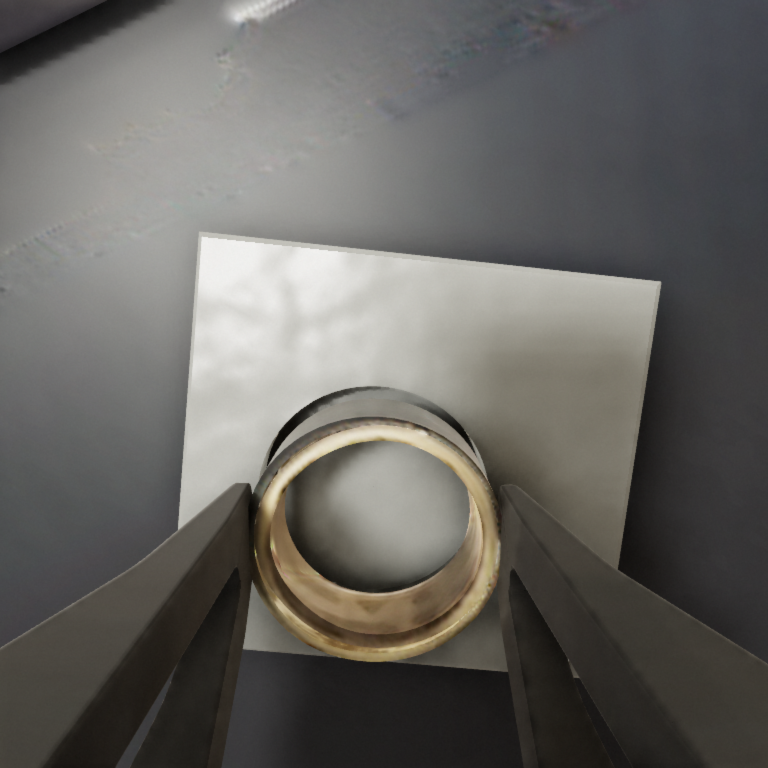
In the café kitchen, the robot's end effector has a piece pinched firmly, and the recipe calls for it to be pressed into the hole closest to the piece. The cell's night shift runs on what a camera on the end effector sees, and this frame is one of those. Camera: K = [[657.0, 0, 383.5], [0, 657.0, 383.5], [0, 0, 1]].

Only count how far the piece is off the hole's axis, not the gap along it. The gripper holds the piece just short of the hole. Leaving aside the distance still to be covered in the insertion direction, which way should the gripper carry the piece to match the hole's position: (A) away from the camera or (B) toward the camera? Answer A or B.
B
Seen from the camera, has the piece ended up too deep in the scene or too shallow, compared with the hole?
Too deep
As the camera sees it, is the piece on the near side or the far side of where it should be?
the far side
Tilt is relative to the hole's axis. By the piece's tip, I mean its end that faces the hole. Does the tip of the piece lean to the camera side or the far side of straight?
It leans to the camera side, by 2.6°.
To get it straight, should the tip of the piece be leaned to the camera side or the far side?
Lean it 2.6° to the far side.
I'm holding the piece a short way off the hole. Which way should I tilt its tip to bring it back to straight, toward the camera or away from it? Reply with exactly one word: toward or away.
away
